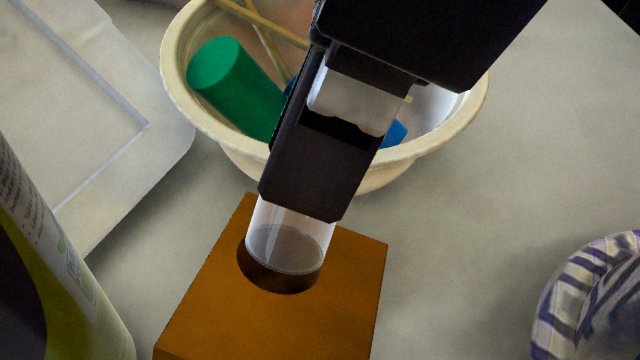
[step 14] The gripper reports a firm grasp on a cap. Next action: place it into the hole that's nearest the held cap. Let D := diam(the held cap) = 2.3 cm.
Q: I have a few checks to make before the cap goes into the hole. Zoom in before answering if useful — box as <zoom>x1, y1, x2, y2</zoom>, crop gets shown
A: <zoom>190, 180, 350, 340</zoom>
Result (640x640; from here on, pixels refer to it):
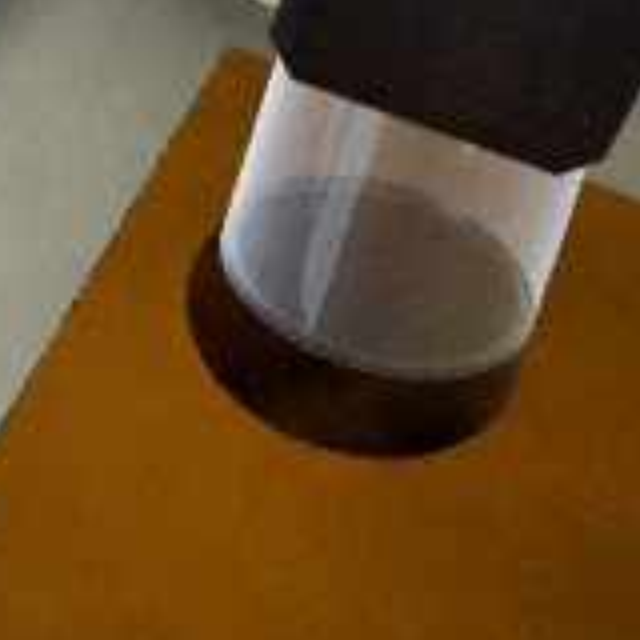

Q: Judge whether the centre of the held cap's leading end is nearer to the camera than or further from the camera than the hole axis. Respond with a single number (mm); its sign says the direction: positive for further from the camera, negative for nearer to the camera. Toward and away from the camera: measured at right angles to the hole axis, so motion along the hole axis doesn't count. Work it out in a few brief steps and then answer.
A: Leading end at (379, 271), hole at (359, 315)
Gap along the axis ≈ 2.3 mm
Pushed straight in, it lands at (372, 293)
Its miss has a component of 24.8 px further from the camera
Scale that way ≈ 10.27 px/mm
Offset = 24.8 / 10.27 = 2.4 mm
=> 2.4

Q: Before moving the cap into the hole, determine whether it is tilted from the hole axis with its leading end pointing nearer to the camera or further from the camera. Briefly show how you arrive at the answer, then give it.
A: Leading end at (379, 271)
10 mm back along its center line: (417, 156)
If it were straight, that would be at (413, 173)
The difference has a component of 18.8 px further from the camera
At about 9.81 px/mm, that's 18.8 / 9.81 = 1.9 mm
Its back end leans asin(1.9 / 10) = 11° that way, so its leading end points nearer to the camera
=> Nearer
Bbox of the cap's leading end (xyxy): [220, 176, 533, 379]
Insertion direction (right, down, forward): [-0.28, 0.75, 0.60]
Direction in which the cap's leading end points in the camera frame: [-0.29, 0.85, 0.43]
